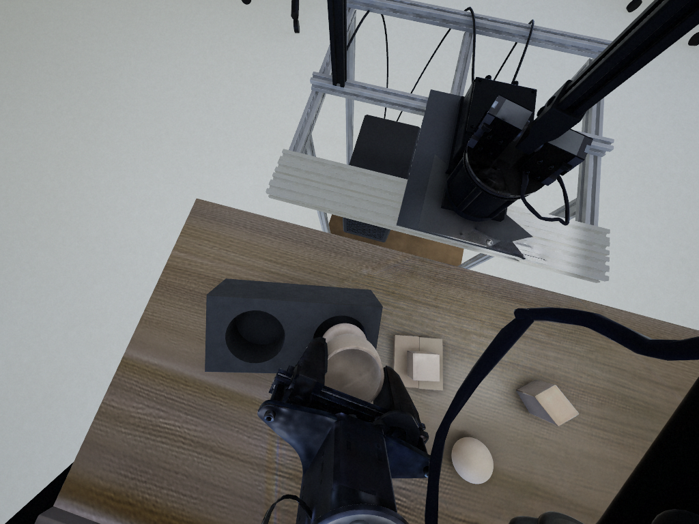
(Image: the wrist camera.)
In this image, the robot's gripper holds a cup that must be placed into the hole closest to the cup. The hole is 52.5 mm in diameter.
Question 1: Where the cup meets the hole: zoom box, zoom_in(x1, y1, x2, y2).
zoom_in(280, 280, 430, 430)
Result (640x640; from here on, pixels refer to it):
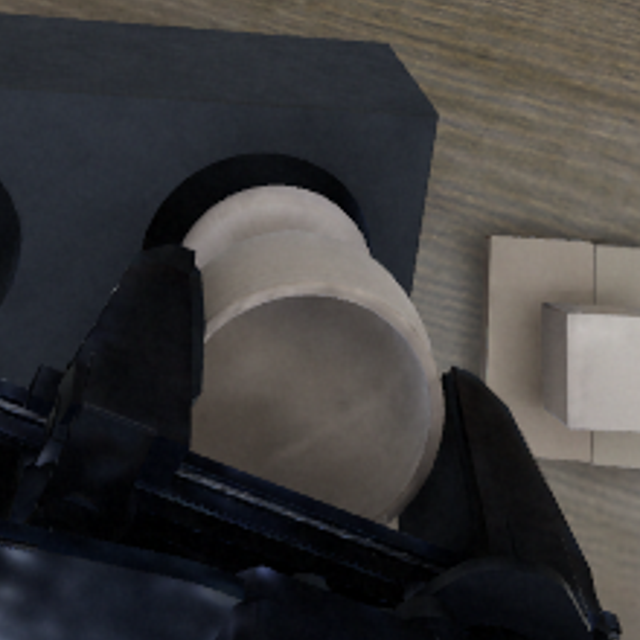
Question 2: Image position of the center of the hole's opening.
(257, 261)
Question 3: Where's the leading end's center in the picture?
(272, 281)
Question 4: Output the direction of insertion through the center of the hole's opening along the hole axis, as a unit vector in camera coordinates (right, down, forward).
[-0.14, -0.20, 0.97]
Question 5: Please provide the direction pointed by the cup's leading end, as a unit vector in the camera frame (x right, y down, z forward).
[-0.11, -0.08, 0.99]
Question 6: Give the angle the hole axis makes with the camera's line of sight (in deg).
29.1
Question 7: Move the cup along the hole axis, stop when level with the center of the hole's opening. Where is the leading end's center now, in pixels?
(265, 250)
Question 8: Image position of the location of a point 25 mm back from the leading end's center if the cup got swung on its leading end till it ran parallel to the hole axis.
(288, 348)
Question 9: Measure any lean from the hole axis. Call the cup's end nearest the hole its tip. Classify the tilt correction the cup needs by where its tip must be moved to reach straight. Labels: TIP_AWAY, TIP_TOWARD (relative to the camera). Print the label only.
TIP_TOWARD
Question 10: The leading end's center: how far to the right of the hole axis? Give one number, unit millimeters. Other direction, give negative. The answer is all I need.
2.3
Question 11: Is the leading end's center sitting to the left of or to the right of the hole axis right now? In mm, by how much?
2.3 mm right
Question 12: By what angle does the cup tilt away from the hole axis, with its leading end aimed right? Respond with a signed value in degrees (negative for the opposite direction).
0.5
